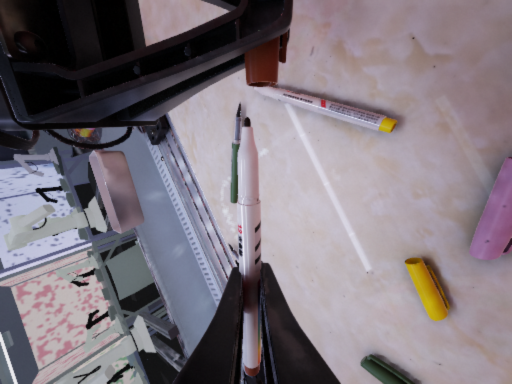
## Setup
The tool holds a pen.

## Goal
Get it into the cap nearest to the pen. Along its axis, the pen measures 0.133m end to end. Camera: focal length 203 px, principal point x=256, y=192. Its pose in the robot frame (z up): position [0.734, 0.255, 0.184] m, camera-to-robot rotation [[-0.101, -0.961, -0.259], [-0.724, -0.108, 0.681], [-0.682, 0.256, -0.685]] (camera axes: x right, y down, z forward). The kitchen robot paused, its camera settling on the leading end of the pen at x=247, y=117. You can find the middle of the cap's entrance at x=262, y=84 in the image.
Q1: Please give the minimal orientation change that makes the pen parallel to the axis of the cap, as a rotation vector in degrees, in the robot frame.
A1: [0, -2, -1]
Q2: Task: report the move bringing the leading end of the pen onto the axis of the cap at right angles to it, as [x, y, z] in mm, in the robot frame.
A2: [-0.5, -5.0, -2.7]
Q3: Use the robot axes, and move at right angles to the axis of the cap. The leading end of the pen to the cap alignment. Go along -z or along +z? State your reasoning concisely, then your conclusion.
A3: Move right ≈ 5.5 mm, along [-0.08, -0.72, -0.69]
Move farther from the camera ≈ -1.5 mm, along [0.07, 0.68, -0.73]
z: 5.5 × -0.69 + -1.5 × -0.73 = -2.7 mm
Answer: -z
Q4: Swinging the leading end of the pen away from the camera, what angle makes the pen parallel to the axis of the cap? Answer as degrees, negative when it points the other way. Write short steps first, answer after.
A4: Leading end at x=247, y=117
50 mm back along its center line: x=249, y=237
If it were straight, that would be at x=251, y=236
The difference has a component of 1.8 px closer to the camera
At about 1.21 px/mm, that's 1.8 / 1.21 = 1.5 mm
Its tail end leans asin(1.5 / 50) = 2° that way, so its leading end points farther from the camera
Answer: -2
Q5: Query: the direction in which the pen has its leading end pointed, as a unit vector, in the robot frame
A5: [0.99, -0.10, -0.03]
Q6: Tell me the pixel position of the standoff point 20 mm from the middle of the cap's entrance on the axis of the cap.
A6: x=262, y=144
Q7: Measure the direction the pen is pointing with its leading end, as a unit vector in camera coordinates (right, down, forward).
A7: [-0.01, -0.95, -0.30]
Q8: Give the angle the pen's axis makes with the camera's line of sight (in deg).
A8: 87°
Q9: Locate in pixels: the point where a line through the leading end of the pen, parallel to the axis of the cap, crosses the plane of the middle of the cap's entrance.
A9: x=246, y=85
